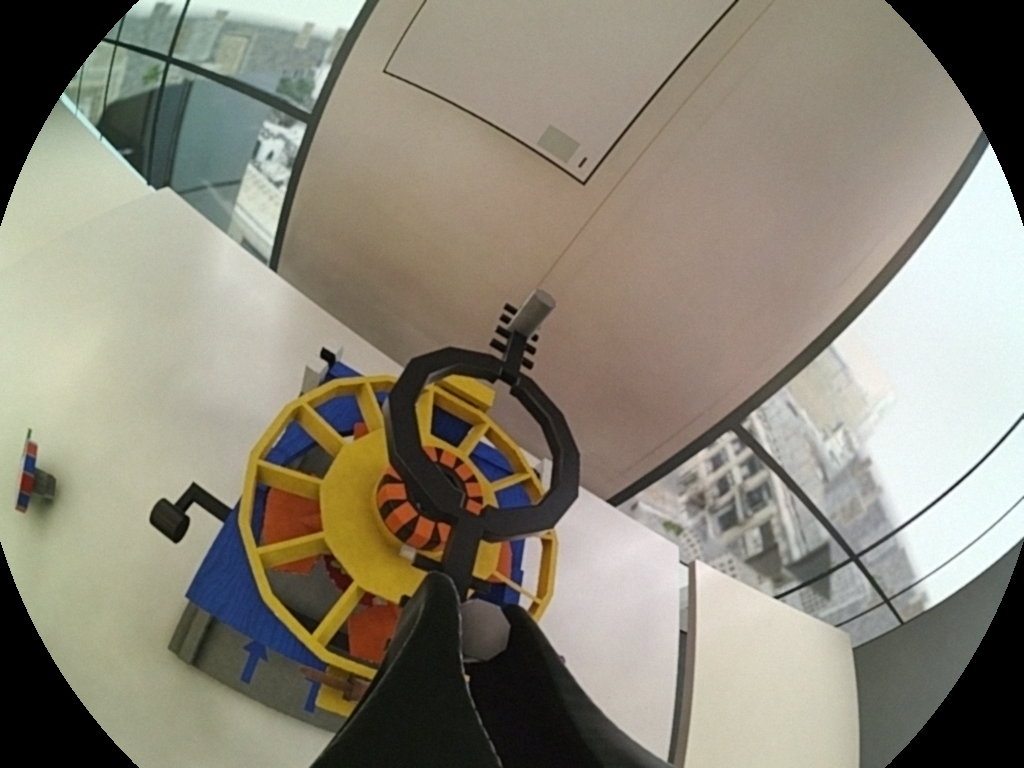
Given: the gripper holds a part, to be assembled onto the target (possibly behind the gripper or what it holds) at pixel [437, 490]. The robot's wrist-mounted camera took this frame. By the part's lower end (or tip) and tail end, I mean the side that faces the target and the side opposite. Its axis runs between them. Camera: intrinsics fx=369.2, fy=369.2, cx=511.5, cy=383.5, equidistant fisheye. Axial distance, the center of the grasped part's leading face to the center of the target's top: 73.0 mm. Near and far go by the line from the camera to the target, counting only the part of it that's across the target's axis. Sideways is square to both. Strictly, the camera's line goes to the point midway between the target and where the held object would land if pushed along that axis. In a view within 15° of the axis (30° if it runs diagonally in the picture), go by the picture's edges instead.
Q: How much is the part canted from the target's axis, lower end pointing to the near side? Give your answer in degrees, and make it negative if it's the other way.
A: 0
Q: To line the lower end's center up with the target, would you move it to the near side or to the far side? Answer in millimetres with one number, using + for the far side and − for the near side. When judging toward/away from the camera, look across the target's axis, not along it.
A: 14.4
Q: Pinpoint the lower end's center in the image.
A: (486, 440)
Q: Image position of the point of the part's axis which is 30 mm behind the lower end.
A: (526, 397)
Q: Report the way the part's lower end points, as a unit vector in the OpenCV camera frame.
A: [-0.53, 0.61, 0.59]
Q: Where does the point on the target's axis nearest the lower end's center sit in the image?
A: (501, 422)
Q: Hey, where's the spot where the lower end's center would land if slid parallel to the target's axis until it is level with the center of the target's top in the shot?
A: (423, 506)
